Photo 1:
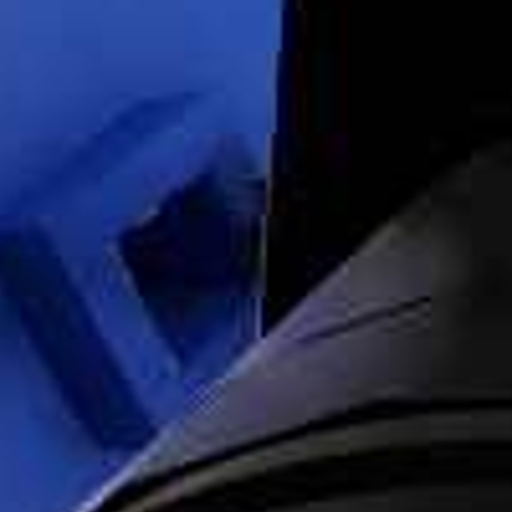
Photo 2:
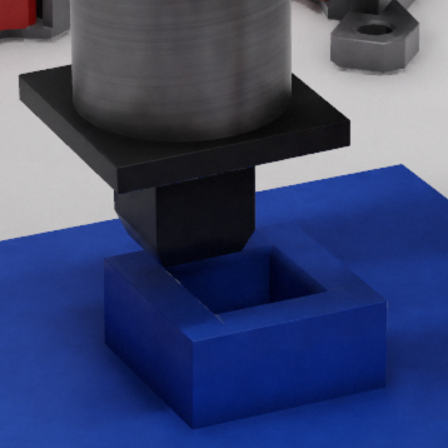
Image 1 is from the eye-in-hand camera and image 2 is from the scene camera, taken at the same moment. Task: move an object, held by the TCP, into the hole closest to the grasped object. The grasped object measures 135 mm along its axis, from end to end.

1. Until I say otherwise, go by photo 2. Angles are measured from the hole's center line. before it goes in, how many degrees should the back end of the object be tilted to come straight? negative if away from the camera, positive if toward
-2°

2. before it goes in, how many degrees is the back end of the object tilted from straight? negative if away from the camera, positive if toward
+2°

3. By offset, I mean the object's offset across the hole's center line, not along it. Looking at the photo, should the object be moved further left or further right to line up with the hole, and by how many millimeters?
Further right, 11.0 mm

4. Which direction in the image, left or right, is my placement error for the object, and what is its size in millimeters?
Left, 11.0 mm

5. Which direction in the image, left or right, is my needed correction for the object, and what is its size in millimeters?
Right, 11.0 mm

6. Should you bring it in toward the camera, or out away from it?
Out away from it

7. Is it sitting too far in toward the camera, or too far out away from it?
Too far in toward the camera

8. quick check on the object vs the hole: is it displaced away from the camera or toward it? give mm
toward the camera, 0.9 mm
